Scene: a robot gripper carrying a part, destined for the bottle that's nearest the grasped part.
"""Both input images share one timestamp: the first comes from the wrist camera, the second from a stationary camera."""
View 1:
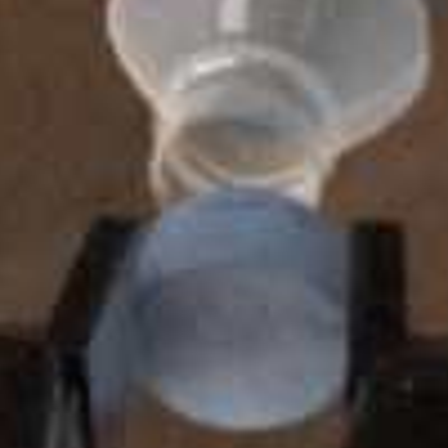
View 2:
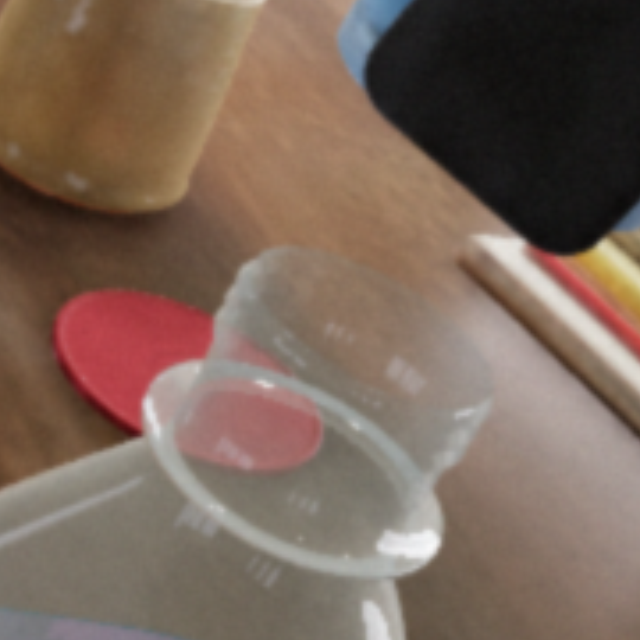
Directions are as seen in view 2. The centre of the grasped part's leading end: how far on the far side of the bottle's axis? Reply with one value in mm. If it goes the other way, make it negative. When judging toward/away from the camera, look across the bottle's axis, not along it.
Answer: -4.8
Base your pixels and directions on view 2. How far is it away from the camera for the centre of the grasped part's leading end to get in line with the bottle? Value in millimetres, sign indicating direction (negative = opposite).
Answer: 4.8
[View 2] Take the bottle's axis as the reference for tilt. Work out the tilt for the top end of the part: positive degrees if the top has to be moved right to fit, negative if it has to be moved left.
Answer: -2°
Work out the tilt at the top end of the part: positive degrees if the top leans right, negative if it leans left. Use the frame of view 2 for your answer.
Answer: +2°
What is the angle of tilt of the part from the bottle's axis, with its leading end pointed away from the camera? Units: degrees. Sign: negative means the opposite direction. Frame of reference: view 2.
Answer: 2
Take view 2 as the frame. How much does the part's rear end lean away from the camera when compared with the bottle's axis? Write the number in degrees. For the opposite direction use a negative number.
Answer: -2
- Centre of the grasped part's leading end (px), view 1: (247, 278)
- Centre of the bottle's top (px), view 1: (234, 183)
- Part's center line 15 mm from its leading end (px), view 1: (238, 346)
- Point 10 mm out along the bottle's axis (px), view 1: (226, 221)
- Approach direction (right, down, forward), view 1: [0.02, -0.39, 0.92]
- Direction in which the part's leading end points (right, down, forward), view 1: [-0.01, -0.35, 0.93]
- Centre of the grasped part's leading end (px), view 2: (494, 124)
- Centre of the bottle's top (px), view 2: (371, 329)
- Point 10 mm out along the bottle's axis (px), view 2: (422, 241)
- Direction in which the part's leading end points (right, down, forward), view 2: [-0.51, 0.72, 0.46]
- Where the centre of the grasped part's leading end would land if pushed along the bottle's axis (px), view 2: (364, 348)
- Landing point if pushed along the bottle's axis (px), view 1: (265, 182)
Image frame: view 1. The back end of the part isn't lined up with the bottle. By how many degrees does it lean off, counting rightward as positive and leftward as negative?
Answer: +2°
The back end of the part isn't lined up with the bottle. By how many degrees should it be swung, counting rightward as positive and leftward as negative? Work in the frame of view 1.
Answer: -2°
